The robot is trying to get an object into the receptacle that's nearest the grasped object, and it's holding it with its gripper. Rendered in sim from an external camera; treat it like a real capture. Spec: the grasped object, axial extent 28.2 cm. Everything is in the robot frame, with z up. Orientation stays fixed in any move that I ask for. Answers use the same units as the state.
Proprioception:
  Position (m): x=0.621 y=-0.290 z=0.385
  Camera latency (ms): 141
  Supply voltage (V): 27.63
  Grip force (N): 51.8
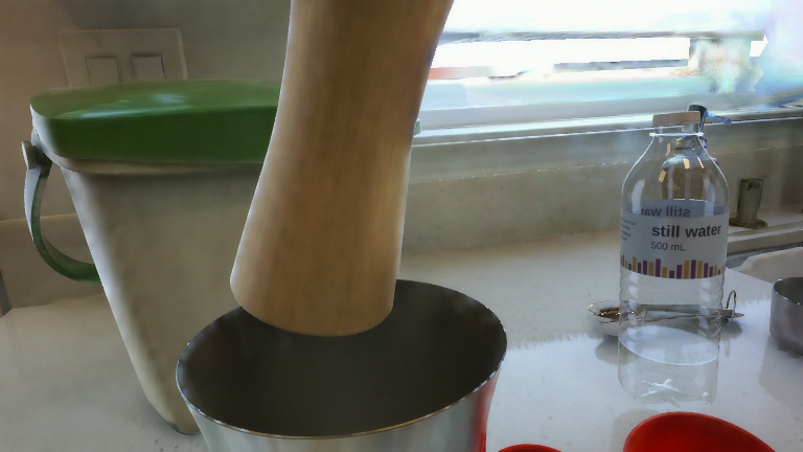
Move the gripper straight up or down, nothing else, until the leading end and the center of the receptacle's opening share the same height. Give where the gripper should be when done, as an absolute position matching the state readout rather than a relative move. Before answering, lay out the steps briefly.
Now at x=0.621 y=-0.290 z=0.385
Move by x=0.000 y=0.000 z=-0.009
x: 0.621 + 0.000 = 0.621
y: -0.290 + 0.000 = -0.290
z: 0.385 - 0.009 = 0.376
So: x=0.621 y=-0.290 z=0.376
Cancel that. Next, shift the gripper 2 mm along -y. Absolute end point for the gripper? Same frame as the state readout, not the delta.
x=0.621 y=-0.292 z=0.385
